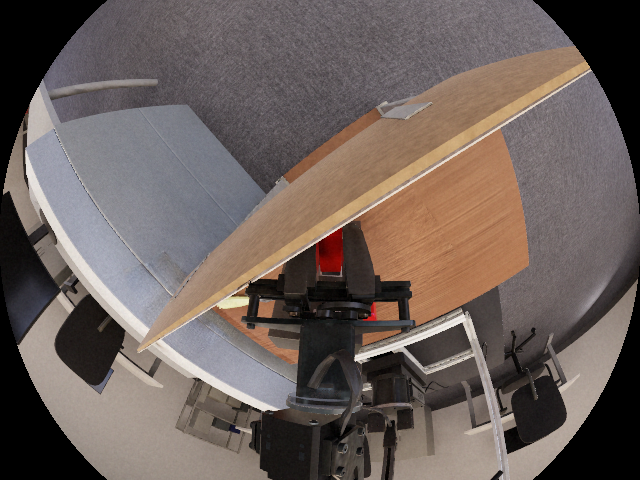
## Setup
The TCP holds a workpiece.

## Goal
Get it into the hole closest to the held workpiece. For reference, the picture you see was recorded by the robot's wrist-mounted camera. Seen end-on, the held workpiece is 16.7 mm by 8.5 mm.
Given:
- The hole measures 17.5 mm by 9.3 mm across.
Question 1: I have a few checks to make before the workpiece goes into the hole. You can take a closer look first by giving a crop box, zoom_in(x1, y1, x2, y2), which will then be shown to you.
zoom_in(280, 190, 380, 290)
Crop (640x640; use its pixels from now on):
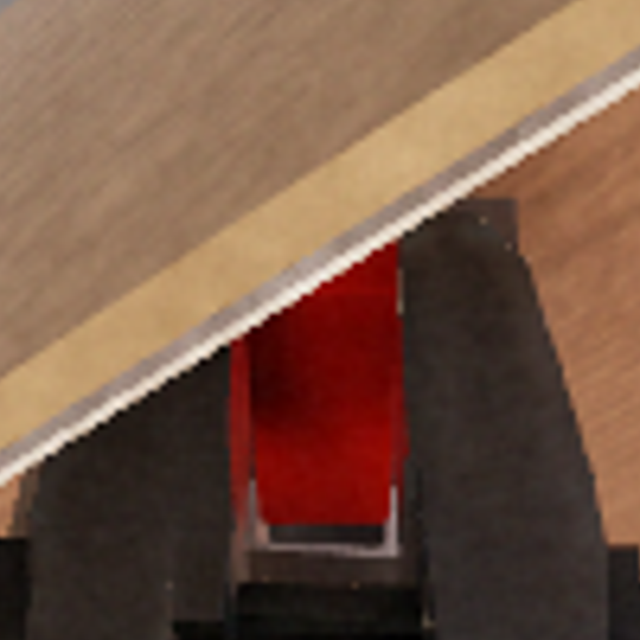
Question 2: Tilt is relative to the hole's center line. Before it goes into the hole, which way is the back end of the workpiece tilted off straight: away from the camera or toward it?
The back end is tilted 5° toward the camera.
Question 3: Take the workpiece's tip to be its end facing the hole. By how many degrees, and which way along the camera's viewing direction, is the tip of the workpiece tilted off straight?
5° away from the camera
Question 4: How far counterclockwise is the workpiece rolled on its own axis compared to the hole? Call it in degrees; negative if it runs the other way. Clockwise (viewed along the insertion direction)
3
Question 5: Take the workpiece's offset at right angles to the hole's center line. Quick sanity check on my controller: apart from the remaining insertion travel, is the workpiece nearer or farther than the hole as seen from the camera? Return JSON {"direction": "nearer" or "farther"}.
{"direction": "nearer"}
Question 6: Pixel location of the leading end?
(324, 497)
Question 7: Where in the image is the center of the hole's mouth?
(323, 517)
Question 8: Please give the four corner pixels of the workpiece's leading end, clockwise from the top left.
(260, 468), (389, 469), (389, 526), (258, 525)
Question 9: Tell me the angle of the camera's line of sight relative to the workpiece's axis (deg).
29
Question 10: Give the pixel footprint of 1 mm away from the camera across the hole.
6.1
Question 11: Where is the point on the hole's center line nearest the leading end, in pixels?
(323, 470)
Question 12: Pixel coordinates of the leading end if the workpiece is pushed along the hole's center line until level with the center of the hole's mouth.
(324, 542)
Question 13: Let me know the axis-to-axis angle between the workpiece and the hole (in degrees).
5
